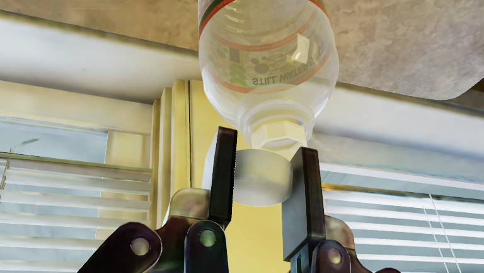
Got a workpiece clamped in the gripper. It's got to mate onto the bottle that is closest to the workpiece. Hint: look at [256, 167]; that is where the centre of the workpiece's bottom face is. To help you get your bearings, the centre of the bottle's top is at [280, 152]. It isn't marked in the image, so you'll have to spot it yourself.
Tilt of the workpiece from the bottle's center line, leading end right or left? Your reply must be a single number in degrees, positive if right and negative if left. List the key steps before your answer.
Leading end at [256, 167]
10 mm back along its center line: [254, 191]
If it were straight, that would be at [258, 190]
The difference has a component of 4.3 px left
At about 2.68 px/mm, that's 4.3 / 2.68 = 1.6 mm
Its tail end leans asin(1.6 / 10) = 9° that way, so its leading end points right
So: 9
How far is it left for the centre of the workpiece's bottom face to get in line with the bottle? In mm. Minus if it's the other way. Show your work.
Leading end at [256, 167], bottle at [280, 152]
Gap along the axis ≈ 6.6 mm
Pushed straight on, it lands at [254, 153]
Its miss has a component of 25.8 px left
Scale that way ≈ 2.53 px/mm
Offset = 25.8 / 2.53 = 10.2 mm
So: -10.2
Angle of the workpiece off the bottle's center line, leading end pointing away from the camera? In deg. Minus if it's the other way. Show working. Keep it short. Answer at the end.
Leading end at [256, 167]
10 mm back along its center line: [254, 191]
If it were straight, that would be at [258, 190]
The difference has a component of 0.3 px farther from the camera
At about 1.26 px/mm, that's 0.3 / 1.26 = 0.2 mm
Its tail end leans asin(0.2 / 10) = 1° that way, so its leading end points closer to the camera
So: -1
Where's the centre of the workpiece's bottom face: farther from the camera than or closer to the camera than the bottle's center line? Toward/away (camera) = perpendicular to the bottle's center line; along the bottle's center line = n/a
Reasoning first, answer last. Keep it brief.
Leading end at [256, 167], bottle at [280, 152]
Gap along the axis ≈ 6.6 mm
Pushed straight on, it lands at [254, 153]
Its miss has a component of 2.6 px closer to the camera
Scale that way ≈ 1.36 px/mm
Offset = 2.6 / 1.36 = 1.9 mm
So: Closer
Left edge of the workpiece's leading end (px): [220, 166]
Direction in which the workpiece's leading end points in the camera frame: [0.09, -0.84, 0.54]
